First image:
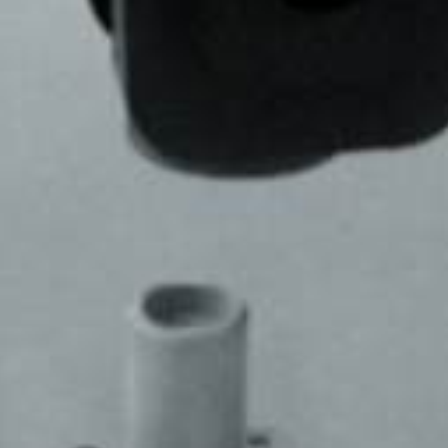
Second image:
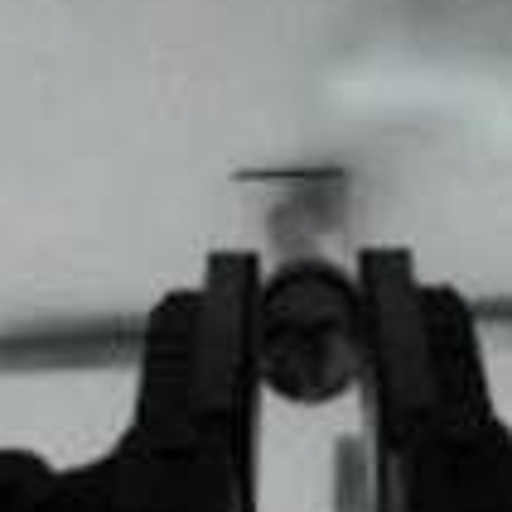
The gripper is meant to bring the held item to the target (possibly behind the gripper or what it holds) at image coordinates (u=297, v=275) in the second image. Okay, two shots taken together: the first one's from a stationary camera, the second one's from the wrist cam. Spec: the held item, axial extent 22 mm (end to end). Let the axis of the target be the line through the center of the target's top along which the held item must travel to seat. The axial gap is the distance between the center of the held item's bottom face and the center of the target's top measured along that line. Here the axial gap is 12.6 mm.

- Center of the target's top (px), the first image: (187, 306)
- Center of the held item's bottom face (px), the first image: (237, 139)
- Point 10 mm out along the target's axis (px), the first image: (189, 173)
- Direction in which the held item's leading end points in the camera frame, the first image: [-0.01, 0.93, 0.37]
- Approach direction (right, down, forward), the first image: [-0.02, 0.90, 0.43]
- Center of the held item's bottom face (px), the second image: (308, 302)
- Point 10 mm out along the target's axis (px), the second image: (302, 311)
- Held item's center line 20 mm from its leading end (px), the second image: (311, 385)
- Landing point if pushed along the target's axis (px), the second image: (301, 257)
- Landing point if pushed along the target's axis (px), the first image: (233, 308)

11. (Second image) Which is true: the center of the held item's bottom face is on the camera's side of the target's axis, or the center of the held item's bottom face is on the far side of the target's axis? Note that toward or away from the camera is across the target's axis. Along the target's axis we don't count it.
Camera's side

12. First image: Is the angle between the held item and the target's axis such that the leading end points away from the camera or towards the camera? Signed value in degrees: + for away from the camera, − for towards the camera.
-4.0

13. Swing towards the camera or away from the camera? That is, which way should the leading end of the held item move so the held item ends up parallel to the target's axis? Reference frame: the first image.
Away
